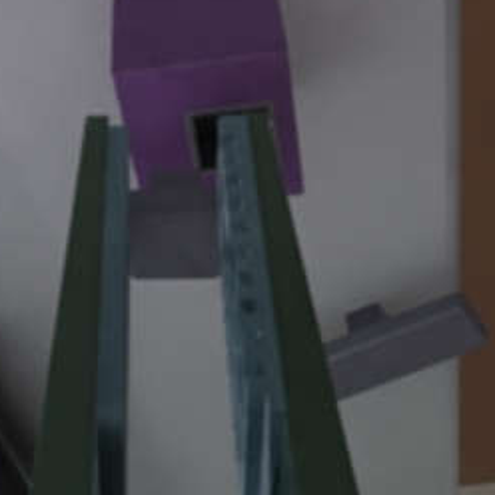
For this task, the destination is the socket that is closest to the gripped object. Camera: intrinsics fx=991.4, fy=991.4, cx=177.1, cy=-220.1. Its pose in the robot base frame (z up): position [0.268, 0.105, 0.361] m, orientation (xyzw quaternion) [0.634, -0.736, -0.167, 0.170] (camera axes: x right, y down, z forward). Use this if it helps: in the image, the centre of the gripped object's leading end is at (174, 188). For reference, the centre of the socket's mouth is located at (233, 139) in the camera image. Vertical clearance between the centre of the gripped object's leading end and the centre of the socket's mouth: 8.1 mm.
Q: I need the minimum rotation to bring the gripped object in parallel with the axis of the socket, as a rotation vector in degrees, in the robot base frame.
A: [0, -2, 0]
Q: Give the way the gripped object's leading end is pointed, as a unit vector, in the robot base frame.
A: [-0.03, 0.00, -1.00]
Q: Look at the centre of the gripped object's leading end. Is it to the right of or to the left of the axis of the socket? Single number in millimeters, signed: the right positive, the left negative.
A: -11
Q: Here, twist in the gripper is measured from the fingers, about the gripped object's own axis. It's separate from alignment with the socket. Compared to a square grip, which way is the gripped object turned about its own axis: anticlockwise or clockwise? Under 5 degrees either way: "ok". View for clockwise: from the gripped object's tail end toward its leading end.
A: ok
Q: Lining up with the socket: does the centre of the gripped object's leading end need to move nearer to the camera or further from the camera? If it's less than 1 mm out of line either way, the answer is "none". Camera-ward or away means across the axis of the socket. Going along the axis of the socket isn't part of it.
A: nearer
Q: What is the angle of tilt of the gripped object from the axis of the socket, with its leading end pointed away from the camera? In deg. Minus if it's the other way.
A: 2
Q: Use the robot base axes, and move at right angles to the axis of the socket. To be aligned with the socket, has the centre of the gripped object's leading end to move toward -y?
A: yes
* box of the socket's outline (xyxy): [189, 106, 275, 171]
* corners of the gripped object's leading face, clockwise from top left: (148, 169), (201, 169), (200, 206), (148, 207)
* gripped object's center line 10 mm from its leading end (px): (176, 239)
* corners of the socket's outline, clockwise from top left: (189, 116), (268, 106), (275, 161), (199, 171)
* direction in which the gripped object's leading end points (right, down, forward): [-0.03, -0.44, 0.90]
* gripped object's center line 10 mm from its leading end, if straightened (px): (176, 240)
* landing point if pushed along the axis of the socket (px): (172, 150)
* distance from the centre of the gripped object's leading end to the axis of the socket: 11 mm
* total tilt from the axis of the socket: 2 degrees
